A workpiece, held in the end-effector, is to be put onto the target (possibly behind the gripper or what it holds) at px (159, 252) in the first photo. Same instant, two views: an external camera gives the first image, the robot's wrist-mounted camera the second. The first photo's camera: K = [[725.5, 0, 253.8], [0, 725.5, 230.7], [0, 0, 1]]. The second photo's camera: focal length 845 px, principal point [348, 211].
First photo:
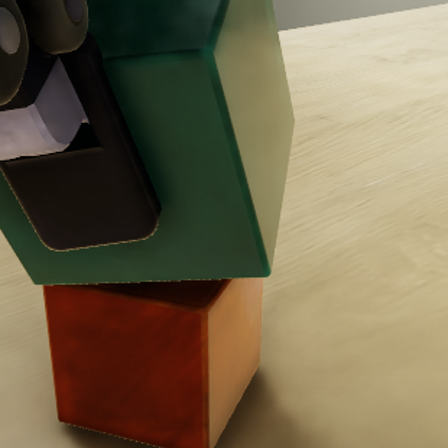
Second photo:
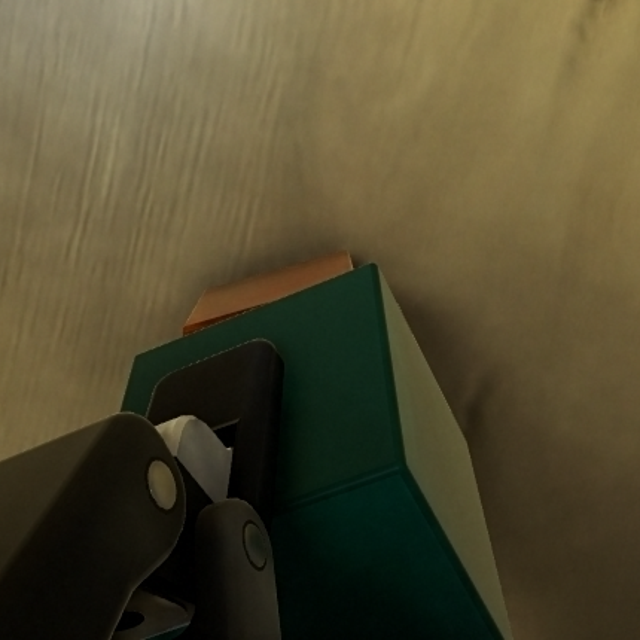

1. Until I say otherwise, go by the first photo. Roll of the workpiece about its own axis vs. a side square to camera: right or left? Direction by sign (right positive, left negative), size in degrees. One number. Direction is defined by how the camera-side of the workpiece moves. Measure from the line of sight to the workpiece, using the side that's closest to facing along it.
-25.2
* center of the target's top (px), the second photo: [293, 388]

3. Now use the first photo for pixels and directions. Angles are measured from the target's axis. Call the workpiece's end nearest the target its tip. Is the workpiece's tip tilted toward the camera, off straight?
No.

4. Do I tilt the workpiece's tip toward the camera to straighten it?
Yes.
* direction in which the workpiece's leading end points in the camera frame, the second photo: [-0.04, -0.48, 0.87]
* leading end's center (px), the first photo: [174, 198]
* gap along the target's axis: 13.4 mm
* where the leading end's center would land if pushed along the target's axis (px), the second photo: [308, 378]

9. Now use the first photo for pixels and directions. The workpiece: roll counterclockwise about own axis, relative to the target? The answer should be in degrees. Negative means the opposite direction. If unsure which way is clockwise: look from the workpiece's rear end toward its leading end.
9.1

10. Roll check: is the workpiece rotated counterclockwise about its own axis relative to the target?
yes

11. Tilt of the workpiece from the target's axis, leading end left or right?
right

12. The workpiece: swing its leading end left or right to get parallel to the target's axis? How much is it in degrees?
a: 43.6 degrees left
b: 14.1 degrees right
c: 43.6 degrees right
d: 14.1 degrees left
d
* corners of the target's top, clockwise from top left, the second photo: [179, 328], [356, 277], [404, 447], [231, 496]
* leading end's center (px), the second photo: [307, 400]
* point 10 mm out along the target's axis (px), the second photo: [292, 404]
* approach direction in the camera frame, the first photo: [-0.01, 0.90, 0.43]
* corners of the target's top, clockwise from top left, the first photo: [36, 277], [123, 208], [266, 230], [206, 309]
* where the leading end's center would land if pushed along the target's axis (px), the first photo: [176, 252]
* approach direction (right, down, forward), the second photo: [-0.04, -0.12, 0.99]
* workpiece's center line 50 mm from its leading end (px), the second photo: [307, 630]
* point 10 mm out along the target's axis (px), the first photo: [157, 212]

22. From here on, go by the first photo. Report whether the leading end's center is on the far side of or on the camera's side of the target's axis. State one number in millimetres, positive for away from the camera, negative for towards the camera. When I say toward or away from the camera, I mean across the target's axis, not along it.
-0.5
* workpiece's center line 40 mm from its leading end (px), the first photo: [115, 39]

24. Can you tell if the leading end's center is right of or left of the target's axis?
right

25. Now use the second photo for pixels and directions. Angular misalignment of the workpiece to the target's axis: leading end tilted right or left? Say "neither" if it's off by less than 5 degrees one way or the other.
neither

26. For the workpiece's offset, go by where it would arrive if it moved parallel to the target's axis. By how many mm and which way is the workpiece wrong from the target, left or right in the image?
3.1 mm right
